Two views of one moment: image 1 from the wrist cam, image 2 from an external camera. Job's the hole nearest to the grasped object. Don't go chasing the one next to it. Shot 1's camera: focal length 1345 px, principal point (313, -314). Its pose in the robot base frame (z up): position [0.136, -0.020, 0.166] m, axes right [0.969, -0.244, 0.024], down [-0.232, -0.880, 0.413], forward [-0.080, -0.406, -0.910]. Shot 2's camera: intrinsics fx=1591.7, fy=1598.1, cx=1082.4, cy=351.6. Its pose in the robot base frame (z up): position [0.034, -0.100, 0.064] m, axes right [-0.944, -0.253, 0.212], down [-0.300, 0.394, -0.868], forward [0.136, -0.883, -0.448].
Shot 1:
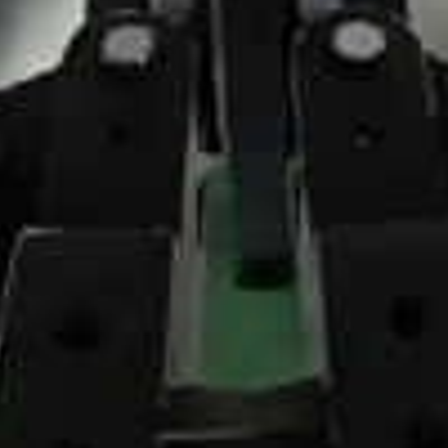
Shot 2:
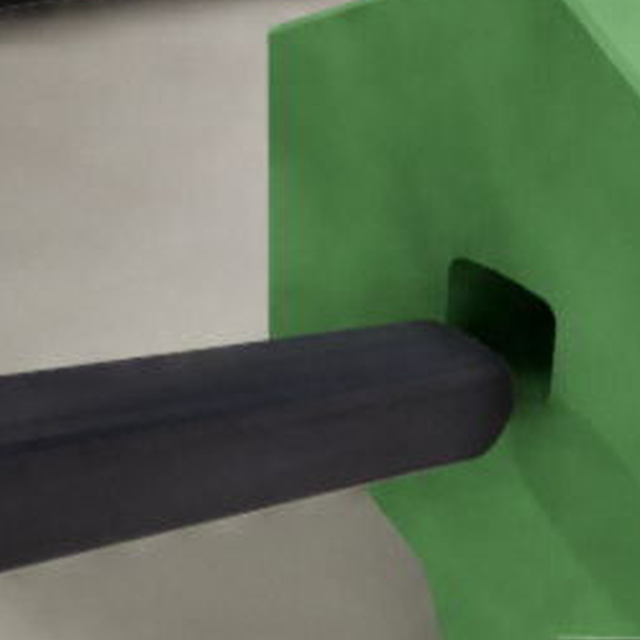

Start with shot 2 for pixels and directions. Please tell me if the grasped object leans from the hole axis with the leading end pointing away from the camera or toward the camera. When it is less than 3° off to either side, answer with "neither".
Away
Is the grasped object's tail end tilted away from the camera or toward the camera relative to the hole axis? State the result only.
Toward
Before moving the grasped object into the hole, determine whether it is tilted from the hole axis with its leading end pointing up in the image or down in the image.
Down
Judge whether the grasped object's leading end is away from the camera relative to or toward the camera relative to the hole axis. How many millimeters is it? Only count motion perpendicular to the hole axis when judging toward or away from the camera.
Away, 2 mm
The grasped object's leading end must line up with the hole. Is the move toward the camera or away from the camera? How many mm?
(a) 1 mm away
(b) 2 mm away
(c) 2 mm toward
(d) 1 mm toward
c
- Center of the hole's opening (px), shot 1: (262, 267)
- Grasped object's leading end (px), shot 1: (262, 242)
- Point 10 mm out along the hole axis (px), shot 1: (260, 221)
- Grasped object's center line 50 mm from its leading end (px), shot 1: (255, 43)
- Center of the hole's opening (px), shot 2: (499, 332)
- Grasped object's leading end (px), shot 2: (476, 383)
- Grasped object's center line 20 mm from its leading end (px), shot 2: (219, 432)
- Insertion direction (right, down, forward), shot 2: [0.46, -0.32, 0.83]
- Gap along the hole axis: 2 mm
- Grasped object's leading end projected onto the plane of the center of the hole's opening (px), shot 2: (496, 374)
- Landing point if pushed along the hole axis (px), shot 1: (262, 250)
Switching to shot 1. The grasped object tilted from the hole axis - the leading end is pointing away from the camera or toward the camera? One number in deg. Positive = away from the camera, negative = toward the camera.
+12
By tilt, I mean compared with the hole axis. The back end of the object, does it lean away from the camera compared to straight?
No
